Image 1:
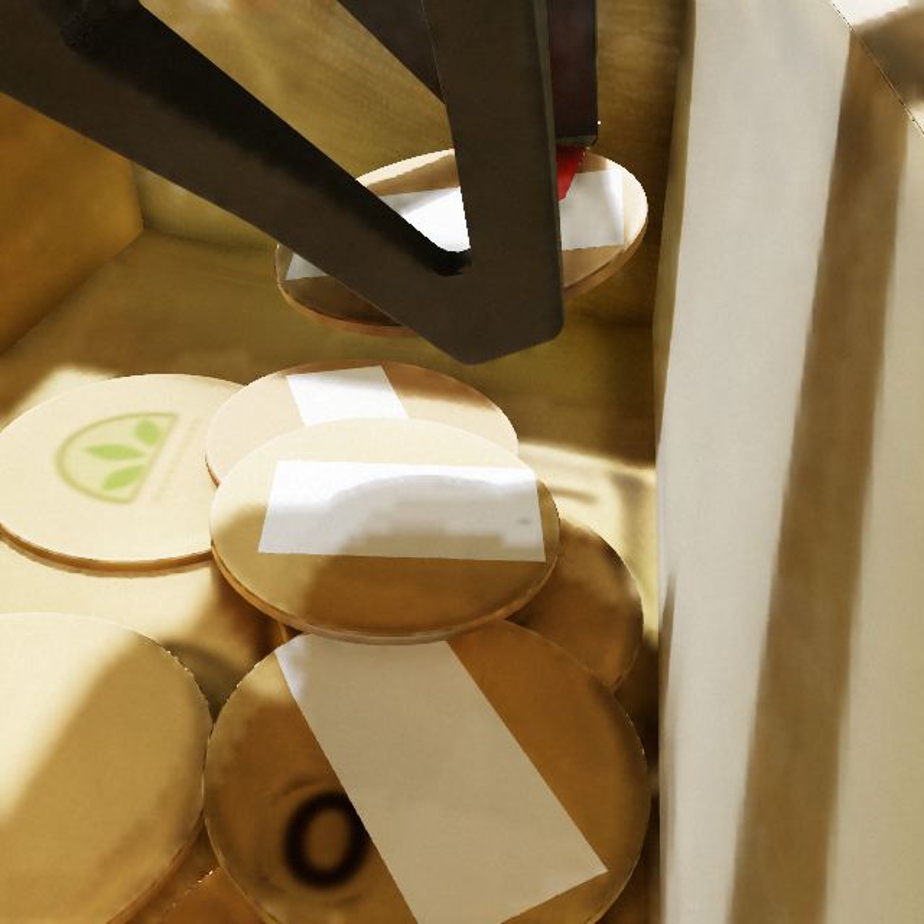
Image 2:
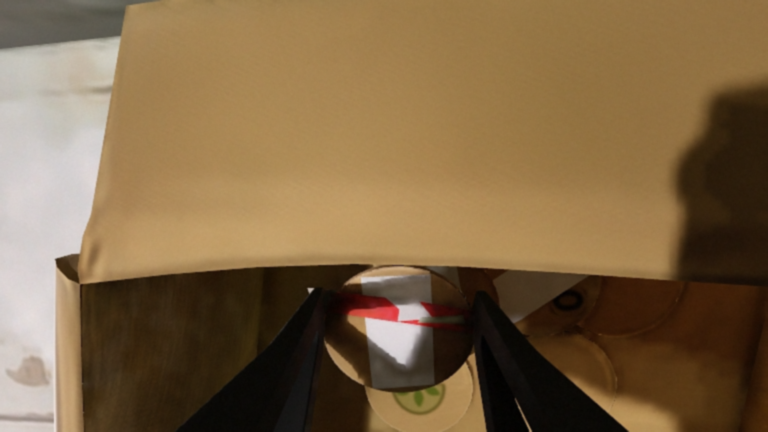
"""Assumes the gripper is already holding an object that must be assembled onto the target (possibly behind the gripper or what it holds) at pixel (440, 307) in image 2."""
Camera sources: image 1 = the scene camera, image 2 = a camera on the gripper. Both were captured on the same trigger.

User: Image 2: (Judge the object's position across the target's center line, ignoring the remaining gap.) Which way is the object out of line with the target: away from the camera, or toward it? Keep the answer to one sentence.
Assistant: It is out of line toward the camera.

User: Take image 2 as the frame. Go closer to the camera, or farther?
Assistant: Farther.

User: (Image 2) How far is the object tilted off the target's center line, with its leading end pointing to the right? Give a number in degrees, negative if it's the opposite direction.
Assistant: -5.9

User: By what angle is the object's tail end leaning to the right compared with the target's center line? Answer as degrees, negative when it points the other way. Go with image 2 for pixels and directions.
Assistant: 5.9

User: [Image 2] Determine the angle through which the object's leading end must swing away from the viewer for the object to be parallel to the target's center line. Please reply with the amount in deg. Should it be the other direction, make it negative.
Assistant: 13.1

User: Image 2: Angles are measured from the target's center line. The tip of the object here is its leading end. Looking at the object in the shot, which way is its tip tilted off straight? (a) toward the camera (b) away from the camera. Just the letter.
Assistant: a

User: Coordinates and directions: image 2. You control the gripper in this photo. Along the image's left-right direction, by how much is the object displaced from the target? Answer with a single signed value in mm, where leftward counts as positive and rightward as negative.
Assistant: +16.7 mm

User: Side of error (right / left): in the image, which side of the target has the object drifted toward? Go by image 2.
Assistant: Left

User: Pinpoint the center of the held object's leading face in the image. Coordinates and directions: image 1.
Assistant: (459, 234)

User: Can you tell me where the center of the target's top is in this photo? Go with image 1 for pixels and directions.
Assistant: (387, 510)

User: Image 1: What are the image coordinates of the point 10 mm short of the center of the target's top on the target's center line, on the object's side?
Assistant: (390, 459)

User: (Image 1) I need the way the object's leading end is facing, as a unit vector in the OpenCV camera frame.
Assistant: [0.17, 0.77, 0.62]

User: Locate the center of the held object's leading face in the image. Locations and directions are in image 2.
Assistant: (398, 331)

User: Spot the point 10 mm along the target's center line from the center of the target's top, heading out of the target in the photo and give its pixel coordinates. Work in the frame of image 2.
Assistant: (440, 315)

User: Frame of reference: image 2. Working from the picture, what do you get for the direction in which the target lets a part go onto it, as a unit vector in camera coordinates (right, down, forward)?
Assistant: [0.13, -0.11, 0.99]

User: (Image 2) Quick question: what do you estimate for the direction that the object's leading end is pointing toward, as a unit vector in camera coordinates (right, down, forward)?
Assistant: [0.03, -0.34, 0.94]

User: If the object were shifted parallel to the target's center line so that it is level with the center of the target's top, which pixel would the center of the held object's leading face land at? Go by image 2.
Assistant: (405, 294)

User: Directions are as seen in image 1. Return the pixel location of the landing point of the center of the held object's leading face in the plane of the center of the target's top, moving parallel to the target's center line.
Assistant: (441, 458)

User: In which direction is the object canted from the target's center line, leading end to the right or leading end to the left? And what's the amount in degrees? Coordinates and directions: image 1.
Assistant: Right, 13.9°

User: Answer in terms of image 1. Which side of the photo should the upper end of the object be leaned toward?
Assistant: The right.
